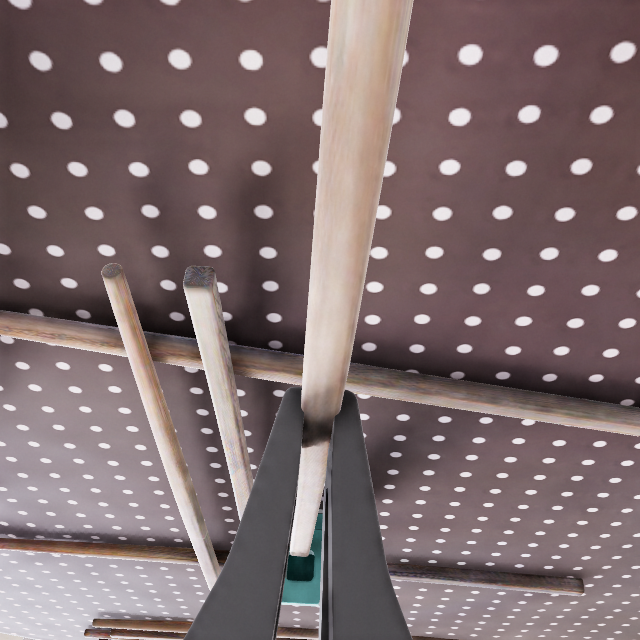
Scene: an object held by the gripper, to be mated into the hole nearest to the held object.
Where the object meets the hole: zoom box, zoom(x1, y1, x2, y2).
zoom(220, 470, 350, 600)
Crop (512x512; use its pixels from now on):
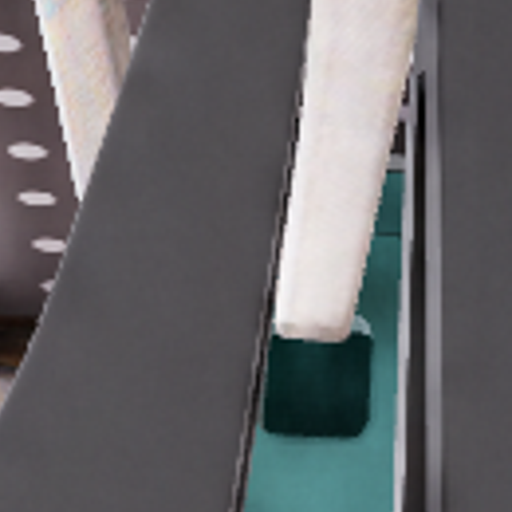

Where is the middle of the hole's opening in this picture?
[312, 374]

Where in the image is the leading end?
[314, 302]

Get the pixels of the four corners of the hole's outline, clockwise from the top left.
[258, 309], [374, 315], [367, 440], [250, 433]

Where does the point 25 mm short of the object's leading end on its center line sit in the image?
[322, 241]

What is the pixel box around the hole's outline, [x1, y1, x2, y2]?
[250, 309, 374, 440]

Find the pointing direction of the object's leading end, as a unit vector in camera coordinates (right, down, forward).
[-0.05, 0.46, 0.88]

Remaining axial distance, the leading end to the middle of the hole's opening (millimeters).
Hard to tell from nearly end-on: roughly 0 to 15 mm. A look from the side would settle it.

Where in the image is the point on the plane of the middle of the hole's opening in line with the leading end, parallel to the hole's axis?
[315, 304]

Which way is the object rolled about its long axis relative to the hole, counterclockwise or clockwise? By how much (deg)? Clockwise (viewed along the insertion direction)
Clockwise, 2°

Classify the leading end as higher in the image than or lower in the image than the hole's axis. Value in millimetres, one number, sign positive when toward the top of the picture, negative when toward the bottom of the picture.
5.7

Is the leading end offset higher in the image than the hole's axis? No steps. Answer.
Yes

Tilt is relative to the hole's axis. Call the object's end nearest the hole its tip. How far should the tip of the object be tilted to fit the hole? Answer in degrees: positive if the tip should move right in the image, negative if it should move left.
+4°

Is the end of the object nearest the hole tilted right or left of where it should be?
left

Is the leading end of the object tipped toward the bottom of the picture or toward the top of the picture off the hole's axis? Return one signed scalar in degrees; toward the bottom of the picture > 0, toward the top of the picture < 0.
5

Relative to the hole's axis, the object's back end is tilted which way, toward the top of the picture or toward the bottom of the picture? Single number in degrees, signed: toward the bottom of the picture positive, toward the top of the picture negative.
-5
